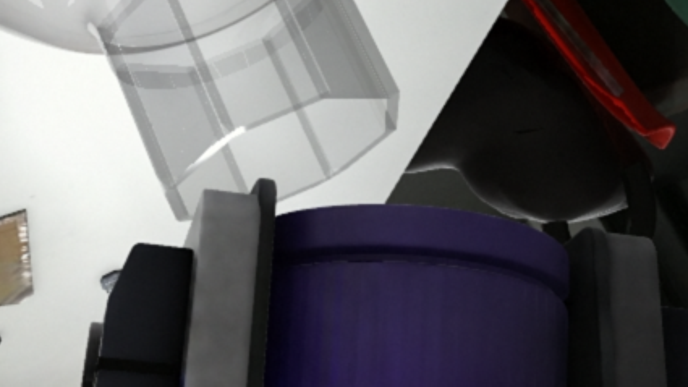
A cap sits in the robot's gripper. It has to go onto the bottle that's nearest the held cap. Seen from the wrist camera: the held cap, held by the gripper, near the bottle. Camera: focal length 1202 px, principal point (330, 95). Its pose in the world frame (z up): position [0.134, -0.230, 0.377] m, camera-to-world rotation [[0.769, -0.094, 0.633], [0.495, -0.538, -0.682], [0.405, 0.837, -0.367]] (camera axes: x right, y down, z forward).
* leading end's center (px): (403, 251)
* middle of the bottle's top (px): (286, 159)
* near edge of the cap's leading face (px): (389, 200)
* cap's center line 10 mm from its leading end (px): (399, 354)
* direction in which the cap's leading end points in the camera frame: [0.06, -0.92, 0.38]
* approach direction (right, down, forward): [-0.40, -0.84, 0.37]
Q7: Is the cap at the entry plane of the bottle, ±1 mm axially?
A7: no
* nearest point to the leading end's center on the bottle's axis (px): (341, 279)
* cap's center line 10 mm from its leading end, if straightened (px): (448, 345)
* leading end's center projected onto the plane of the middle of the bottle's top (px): (346, 133)
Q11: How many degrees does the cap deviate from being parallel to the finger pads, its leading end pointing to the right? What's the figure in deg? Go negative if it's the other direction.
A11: 0
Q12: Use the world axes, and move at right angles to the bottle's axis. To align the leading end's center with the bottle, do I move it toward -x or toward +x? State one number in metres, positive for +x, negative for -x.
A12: -0.0053
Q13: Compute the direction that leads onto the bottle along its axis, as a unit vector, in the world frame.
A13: [0.00, 0.00, -1.00]
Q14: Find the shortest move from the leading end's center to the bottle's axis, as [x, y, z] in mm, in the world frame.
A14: [-5.3, -3.9, 0.0]
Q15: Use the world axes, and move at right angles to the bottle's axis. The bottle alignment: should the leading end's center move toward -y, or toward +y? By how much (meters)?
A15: -y, 0.0039 m
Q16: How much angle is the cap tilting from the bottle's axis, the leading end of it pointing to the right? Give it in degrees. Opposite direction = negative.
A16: 27
